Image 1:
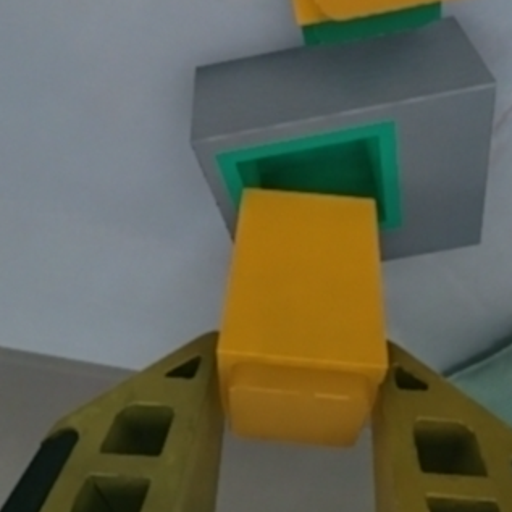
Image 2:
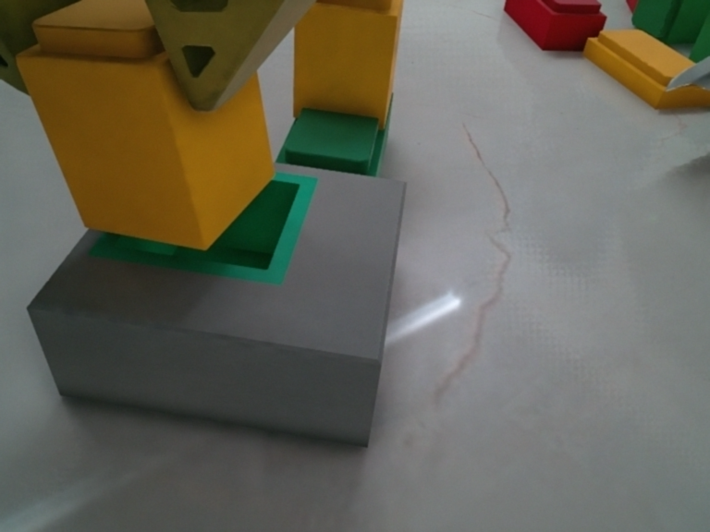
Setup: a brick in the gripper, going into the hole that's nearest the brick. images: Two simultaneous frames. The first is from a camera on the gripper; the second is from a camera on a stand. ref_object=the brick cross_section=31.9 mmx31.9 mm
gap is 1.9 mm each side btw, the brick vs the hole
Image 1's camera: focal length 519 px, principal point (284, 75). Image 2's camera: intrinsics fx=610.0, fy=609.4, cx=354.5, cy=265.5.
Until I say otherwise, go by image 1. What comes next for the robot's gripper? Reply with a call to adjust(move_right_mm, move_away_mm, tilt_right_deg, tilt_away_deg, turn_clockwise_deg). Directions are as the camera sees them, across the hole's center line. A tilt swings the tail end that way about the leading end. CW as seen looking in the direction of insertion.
adjust(4.6, -6.2, 9, 1, -13)

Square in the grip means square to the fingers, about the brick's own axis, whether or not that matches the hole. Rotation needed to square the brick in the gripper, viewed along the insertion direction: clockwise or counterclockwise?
Counterclockwise

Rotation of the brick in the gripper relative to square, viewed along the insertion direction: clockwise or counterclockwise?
Clockwise
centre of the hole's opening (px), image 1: (316, 194)
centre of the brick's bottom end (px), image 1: (304, 232)
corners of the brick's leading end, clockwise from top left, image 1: (243, 187), (375, 199), (357, 271), (244, 260)
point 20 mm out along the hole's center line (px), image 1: (328, 262)
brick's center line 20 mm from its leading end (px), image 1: (301, 306)
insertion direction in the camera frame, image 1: [-0.09, -0.62, 0.78]
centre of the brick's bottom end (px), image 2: (184, 200)
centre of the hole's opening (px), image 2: (214, 212)
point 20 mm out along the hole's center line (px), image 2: (208, 140)
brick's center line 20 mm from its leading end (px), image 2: (161, 120)
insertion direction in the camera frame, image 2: [-0.08, 0.75, 0.65]
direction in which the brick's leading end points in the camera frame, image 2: [0.07, 0.78, 0.62]
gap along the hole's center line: 6.8 mm
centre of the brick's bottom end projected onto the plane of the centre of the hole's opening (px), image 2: (187, 223)
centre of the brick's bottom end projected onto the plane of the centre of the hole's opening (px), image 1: (301, 210)
